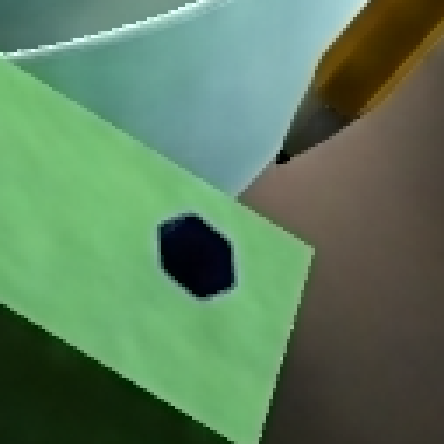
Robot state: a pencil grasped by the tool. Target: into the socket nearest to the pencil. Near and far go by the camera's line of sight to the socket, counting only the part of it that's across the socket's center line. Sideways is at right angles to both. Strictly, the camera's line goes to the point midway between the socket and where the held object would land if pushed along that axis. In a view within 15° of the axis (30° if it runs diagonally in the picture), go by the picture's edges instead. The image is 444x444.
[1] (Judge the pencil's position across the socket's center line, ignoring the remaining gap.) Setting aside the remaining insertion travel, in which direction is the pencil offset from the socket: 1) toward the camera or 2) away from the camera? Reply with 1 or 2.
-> 1
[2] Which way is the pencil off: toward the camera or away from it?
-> Toward the camera, 8 mm.
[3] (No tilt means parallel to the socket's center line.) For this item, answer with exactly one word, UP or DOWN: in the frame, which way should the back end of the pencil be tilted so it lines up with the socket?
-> DOWN
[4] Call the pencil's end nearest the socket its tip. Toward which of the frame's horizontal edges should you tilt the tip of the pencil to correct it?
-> Toward the top edge
